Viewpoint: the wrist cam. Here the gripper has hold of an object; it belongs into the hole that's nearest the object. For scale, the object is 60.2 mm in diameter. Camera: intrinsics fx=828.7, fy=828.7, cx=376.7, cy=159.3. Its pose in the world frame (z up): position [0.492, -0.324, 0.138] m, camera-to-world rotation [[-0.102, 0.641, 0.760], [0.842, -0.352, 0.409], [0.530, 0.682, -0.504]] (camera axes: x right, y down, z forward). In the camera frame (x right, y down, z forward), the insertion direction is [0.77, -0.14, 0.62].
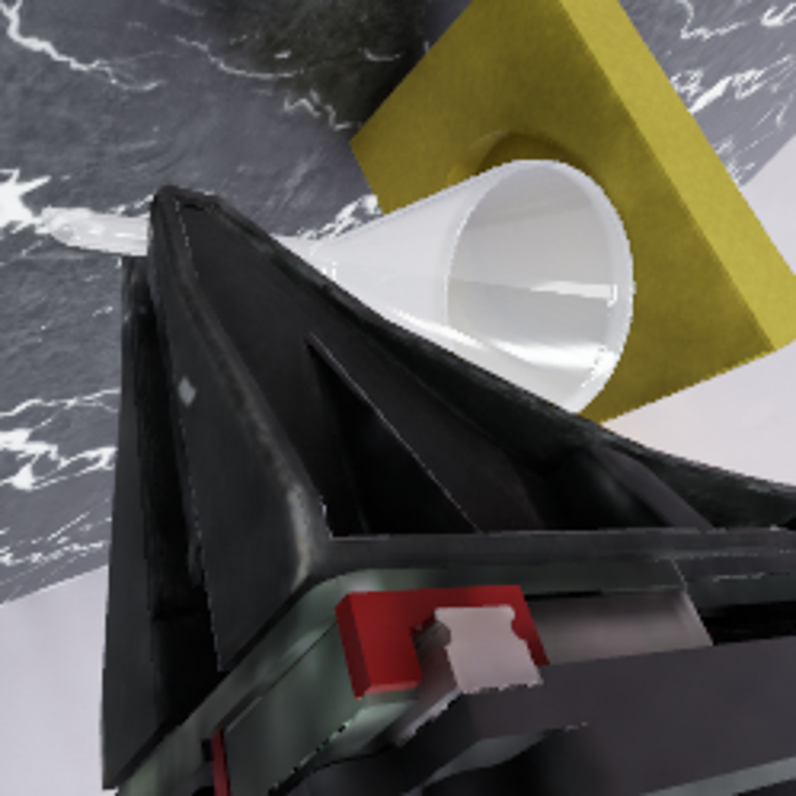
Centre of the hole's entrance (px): (523, 251)
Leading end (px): (528, 289)
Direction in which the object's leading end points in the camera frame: [0.82, 0.18, 0.54]
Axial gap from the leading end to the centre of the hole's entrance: 11.4 mm
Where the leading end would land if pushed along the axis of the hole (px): (559, 278)
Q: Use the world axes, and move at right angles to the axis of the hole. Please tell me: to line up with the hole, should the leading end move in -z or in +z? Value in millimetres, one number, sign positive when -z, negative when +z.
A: 11.5
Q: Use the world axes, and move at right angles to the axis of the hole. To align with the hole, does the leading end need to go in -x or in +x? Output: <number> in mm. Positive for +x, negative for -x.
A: 3.0
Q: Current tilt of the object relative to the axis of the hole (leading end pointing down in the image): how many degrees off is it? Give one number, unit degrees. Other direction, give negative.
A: 19
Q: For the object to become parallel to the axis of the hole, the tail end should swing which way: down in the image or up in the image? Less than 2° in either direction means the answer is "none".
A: Down
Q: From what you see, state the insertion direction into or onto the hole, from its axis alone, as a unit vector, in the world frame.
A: [0.30, 0.95, 0.00]
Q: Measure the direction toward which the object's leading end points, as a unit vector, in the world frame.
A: [0.44, 0.85, 0.29]
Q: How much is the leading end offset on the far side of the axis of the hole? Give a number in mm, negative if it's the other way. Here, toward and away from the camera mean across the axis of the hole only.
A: -7.9
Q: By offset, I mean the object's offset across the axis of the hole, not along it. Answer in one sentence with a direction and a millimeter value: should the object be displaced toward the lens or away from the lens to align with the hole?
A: It should be displaced 7.9 mm away from the lens.
